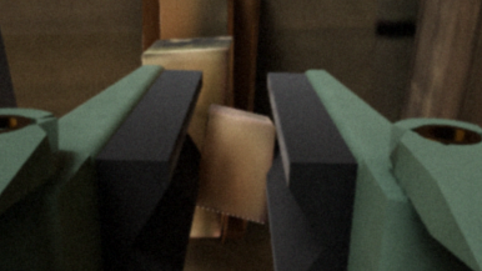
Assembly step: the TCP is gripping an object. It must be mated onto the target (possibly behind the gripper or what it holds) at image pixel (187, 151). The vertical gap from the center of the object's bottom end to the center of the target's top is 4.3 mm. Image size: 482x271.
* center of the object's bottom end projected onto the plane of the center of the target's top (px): (237, 147)

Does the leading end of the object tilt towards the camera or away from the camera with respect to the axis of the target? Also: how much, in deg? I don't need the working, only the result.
away, 14 deg

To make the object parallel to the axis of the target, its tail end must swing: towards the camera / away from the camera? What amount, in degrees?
away, 14 deg

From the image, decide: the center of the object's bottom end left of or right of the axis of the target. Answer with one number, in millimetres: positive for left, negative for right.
-10.5

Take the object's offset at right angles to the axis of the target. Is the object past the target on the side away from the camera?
No

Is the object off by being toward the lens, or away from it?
Toward the lens, 4.5 mm.
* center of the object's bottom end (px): (236, 155)
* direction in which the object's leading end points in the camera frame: [-0.07, -0.15, 0.99]
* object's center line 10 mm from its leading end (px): (235, 165)
